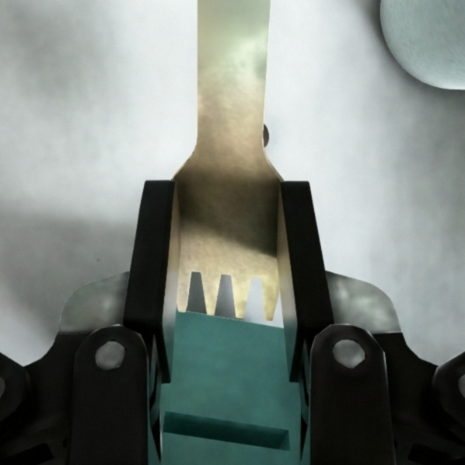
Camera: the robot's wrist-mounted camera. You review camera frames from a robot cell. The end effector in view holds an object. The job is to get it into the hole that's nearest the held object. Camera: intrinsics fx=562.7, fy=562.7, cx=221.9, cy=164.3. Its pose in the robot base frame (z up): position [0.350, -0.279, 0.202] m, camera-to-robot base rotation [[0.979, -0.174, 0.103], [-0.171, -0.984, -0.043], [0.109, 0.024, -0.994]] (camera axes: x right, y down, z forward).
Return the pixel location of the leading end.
(225,313)
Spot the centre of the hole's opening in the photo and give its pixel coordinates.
(227,431)
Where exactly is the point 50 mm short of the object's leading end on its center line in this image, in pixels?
(229,144)
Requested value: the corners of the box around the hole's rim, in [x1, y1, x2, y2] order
[162, 411, 290, 451]
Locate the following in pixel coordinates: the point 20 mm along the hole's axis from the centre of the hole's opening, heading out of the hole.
(248,379)
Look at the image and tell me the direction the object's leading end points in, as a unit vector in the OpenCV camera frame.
[-0.02, 0.87, 0.49]
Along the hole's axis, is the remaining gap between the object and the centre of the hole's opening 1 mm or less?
no
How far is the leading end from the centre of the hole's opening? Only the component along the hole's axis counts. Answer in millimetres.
17 mm
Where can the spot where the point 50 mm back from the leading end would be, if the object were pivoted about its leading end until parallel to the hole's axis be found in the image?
(279,154)
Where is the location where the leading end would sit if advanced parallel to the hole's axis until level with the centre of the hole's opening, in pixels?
(211,354)
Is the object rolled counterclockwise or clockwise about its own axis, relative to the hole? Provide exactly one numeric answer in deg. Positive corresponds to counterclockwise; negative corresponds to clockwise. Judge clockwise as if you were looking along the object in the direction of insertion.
-7
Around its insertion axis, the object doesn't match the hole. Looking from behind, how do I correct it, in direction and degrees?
Counter-clockwise by 7°
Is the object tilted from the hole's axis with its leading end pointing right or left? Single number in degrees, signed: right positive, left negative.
13
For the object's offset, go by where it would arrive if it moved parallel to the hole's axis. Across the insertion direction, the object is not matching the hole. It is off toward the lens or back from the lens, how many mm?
Back from the lens, 20 mm.
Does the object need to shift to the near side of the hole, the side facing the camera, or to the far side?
near
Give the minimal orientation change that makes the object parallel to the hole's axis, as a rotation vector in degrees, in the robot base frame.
[5, 5, -11]
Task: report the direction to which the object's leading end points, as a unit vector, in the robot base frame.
[-0.12, -0.88, -0.47]
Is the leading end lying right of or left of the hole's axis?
left
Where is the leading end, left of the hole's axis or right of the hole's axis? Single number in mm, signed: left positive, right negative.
11
